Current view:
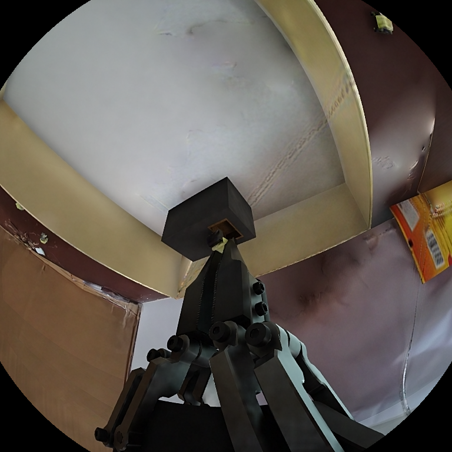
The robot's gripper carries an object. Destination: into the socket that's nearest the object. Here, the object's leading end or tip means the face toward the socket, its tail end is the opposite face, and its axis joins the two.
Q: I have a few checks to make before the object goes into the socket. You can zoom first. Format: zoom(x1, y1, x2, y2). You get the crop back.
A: zoom(170, 190, 270, 290)
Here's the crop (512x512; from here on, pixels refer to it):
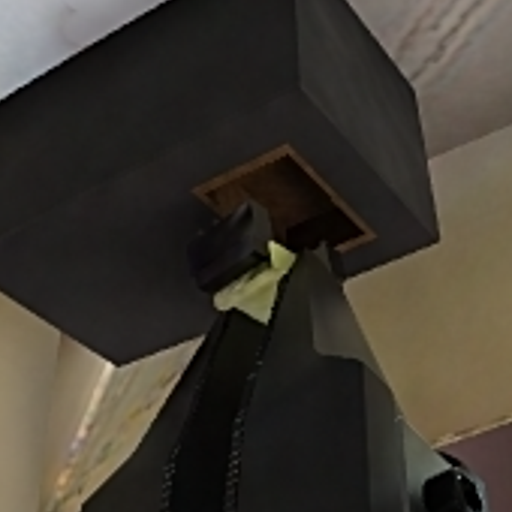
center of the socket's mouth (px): (287, 214)
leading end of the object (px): (263, 236)
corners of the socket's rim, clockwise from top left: (204, 193), (287, 154), (365, 233), (287, 266)
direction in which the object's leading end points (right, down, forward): [-0.16, -0.75, 0.64]
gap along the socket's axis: 1.4 mm
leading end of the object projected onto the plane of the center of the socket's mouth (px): (262, 227)
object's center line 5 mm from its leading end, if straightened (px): (263, 270)

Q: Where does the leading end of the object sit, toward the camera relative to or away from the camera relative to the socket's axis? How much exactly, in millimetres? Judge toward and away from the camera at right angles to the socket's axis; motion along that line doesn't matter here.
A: away, 2.5 mm

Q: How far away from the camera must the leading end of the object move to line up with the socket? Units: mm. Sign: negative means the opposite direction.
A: -2.5

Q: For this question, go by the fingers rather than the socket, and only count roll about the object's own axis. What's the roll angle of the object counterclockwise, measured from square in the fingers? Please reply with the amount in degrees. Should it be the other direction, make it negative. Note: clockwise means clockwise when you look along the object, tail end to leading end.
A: 5

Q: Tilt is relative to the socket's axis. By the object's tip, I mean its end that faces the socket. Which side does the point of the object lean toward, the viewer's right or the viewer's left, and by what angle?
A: The viewer's left, 8°

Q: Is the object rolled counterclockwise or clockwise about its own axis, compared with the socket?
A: counterclockwise
